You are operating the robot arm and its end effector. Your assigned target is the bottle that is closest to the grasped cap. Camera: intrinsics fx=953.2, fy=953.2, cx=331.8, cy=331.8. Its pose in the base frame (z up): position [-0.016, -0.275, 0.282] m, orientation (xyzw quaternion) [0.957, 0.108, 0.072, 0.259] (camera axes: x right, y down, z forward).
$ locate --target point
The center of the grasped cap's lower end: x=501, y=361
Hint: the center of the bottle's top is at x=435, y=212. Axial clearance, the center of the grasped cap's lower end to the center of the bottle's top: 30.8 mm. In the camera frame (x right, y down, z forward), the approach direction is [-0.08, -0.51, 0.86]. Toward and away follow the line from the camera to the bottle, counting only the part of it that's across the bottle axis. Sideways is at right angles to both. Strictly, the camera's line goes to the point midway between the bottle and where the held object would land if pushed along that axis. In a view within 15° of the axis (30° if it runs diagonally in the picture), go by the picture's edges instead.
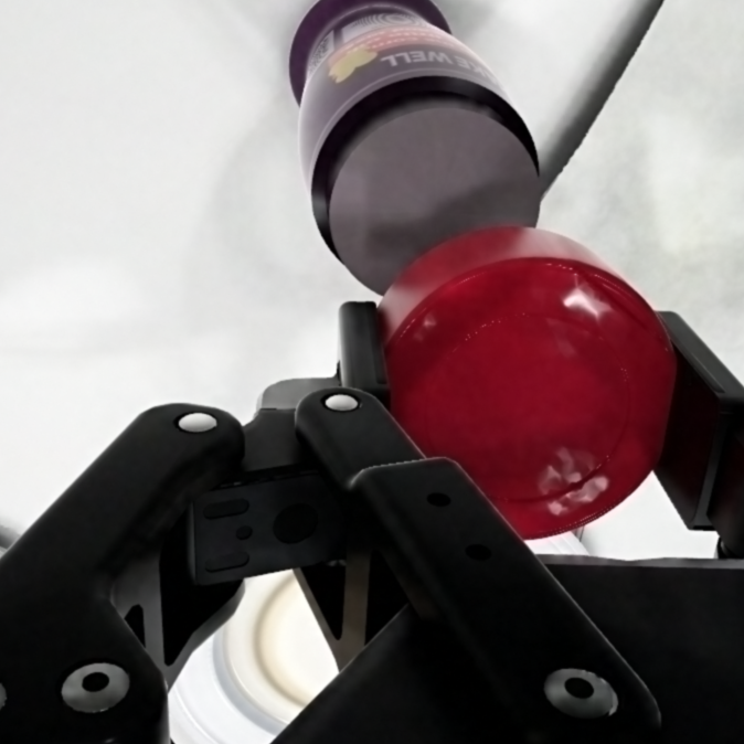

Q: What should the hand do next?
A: Tilt the grasped cap's tail end 11° further from the camera, pivoting on its leading end. Shift the grasped cap 17.3 mm nearer to the camera. Then guide it straight on.
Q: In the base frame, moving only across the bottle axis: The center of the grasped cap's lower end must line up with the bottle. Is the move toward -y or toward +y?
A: +y
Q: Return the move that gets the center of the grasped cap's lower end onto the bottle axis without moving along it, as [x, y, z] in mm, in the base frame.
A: [-11.0, 13.3, 0.0]
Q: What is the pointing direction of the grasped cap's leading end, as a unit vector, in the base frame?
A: [0.10, -0.17, -0.98]
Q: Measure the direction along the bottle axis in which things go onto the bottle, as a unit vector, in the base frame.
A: [0.00, 0.00, -1.00]
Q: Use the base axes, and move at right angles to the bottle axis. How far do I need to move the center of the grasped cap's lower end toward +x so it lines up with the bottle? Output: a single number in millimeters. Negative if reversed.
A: -11.0
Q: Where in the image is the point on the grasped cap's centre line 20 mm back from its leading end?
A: x=526, y=408
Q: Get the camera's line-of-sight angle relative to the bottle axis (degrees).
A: 26°
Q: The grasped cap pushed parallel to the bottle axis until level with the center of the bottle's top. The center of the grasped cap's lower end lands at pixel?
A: x=466, y=281
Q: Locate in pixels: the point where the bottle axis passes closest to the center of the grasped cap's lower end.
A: x=467, y=285
